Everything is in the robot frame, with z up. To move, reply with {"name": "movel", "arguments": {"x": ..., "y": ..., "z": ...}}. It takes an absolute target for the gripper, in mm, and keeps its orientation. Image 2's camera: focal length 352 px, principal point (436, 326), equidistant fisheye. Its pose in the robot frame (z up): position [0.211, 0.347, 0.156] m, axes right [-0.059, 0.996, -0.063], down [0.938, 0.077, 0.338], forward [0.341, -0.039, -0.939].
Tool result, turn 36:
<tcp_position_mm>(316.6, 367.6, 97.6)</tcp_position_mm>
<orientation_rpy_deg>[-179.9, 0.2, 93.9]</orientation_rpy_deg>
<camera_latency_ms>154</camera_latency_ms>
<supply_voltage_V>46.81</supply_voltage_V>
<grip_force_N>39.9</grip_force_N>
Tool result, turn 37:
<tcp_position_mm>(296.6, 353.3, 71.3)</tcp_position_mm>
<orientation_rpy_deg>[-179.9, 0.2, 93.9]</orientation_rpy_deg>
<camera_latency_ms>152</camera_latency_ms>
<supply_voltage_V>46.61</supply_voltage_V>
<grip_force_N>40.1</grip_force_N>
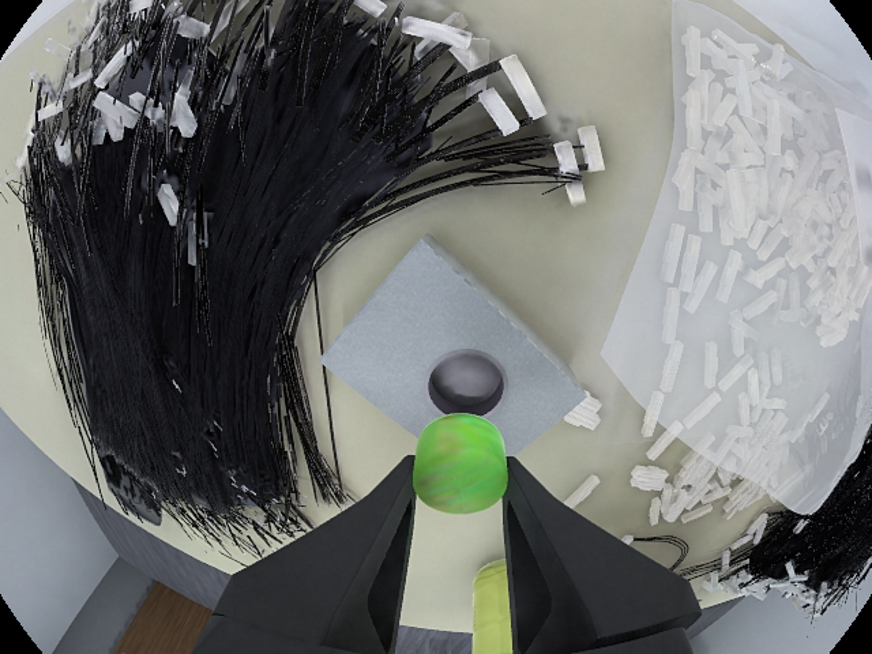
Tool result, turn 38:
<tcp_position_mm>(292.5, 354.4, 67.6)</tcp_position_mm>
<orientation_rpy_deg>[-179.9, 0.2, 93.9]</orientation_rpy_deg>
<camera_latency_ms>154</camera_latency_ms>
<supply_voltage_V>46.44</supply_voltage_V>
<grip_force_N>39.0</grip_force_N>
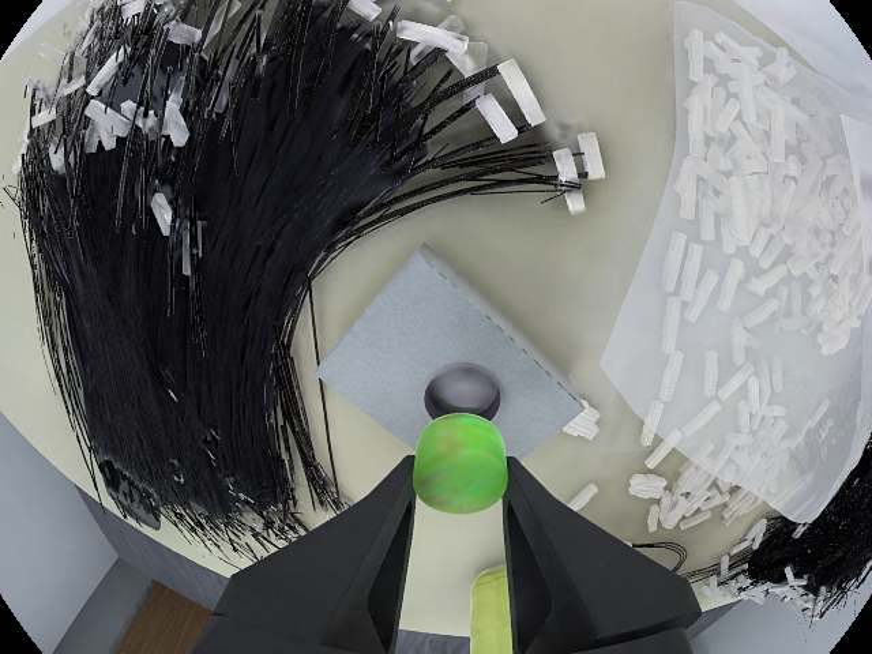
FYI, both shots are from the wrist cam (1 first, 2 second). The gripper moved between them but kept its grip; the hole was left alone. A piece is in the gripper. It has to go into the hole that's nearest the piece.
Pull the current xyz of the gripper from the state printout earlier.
(292.5, 354.4, 67.6)

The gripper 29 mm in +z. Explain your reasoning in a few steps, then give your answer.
Now at (292.5, 354.4, 67.6)
Move by (0.0, 0.0, 29.0)
x: 292.5 + 0.0 = 292.5
y: 354.4 + 0.0 = 354.4
z: 67.6 + 29.0 = 96.6
=> {"name": "movel", "arguments": {"x": 292.5, "y": 354.4, "z": 96.6}}

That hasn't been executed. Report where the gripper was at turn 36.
(316.6, 367.6, 97.6)

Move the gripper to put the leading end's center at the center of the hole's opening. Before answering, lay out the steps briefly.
Now at (292.5, 354.4, 67.6)
Move by (-2.0, 0.5, -27.7)
x: 292.5 - 2.0 = 290.5
y: 354.4 + 0.5 = 354.9
z: 67.6 - 27.7 = 39.9
=> {"name": "movel", "arguments": {"x": 290.5, "y": 354.9, "z": 39.9}}
